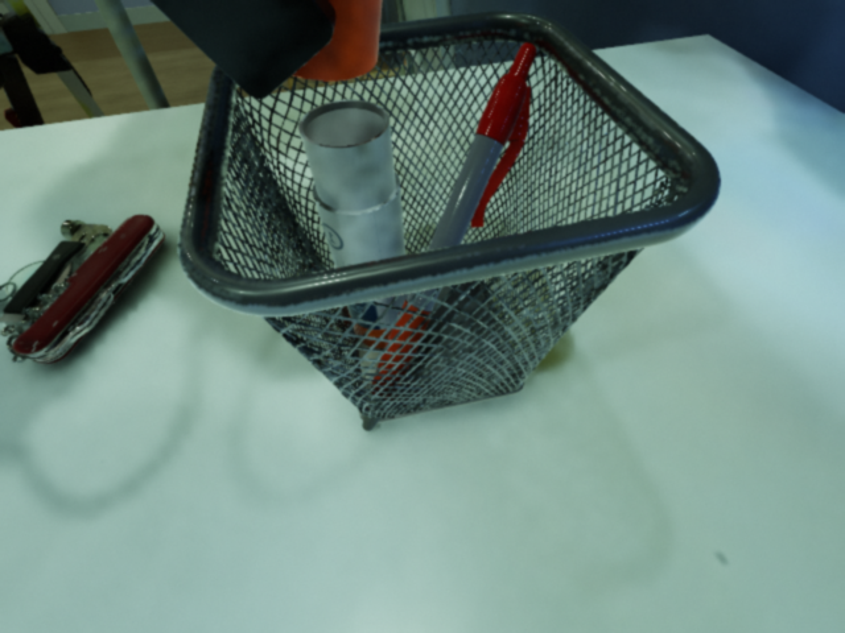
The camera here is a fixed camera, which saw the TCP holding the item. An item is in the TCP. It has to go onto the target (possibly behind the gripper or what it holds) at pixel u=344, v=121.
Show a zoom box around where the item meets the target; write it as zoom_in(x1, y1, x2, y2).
zoom_in(200, 0, 440, 240)
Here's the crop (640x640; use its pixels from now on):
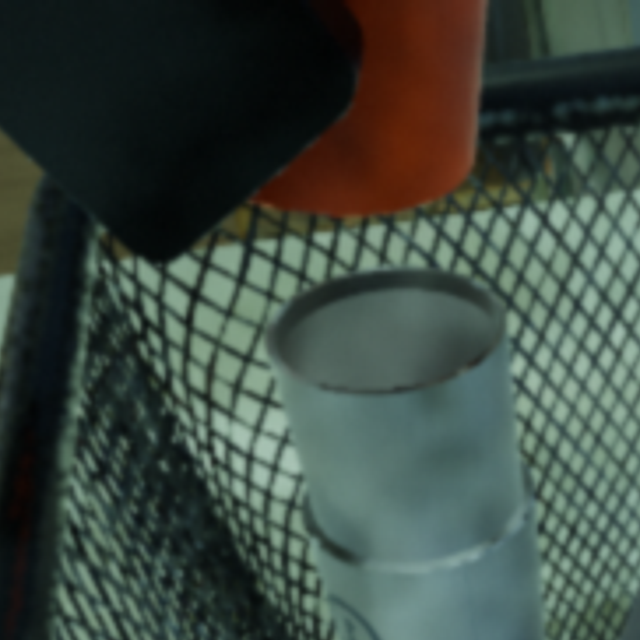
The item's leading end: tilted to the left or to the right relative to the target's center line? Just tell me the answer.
Left
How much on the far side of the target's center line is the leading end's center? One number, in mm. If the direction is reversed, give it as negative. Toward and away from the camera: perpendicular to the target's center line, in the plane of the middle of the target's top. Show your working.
Leading end at (307, 125), target at (386, 324)
Gap along the axis ≈ 17.9 mm
Pushed straight on, it lands at (355, 340)
Its miss has a component of 11.4 px nearer to the camera
Scale that way ≈ 5.47 px/mm
Offset = 11.4 / 5.47 = 2.1 mm
So: -2.1
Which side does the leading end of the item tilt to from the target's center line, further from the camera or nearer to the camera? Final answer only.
Further
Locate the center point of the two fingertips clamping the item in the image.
(300, 67)
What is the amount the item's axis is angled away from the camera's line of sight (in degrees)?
66
